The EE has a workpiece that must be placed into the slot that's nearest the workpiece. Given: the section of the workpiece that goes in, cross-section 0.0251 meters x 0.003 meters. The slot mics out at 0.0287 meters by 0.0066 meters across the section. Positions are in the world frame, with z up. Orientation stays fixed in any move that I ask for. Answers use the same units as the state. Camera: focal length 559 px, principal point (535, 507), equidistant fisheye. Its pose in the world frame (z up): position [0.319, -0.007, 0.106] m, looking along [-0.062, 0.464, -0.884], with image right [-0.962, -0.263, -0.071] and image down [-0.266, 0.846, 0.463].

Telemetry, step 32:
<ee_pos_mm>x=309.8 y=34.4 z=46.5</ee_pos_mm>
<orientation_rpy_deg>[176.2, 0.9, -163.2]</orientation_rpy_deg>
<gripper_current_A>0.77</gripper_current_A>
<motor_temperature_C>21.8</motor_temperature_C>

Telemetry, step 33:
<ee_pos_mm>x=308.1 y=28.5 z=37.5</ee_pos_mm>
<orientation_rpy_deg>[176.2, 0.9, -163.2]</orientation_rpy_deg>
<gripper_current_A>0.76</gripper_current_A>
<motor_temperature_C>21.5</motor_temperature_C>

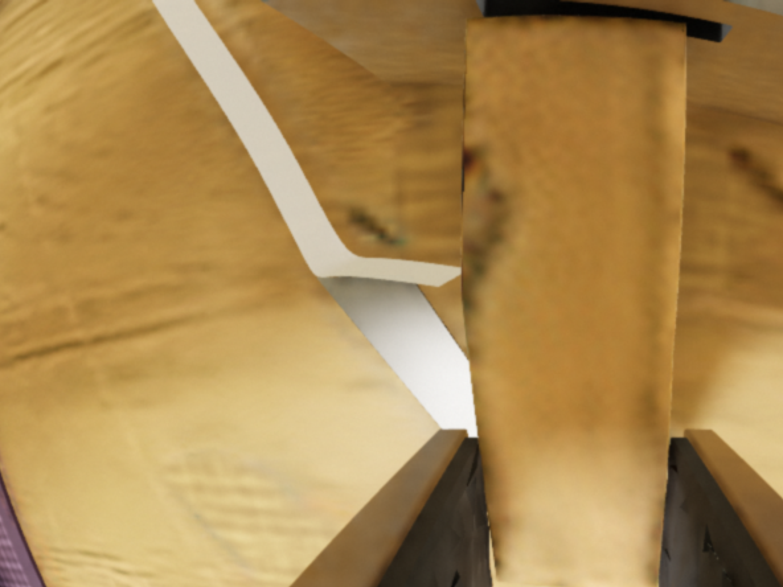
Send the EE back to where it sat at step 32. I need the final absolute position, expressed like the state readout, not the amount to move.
x=309.8 y=34.4 z=46.5
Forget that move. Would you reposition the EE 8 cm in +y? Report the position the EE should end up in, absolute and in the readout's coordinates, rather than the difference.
x=308.1 y=108.5 z=37.5
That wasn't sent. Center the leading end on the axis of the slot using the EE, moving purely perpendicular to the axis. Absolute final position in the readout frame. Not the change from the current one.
x=305.0 y=27.9 z=36.9
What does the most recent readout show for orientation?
[176.2, 0.9, -163.2]
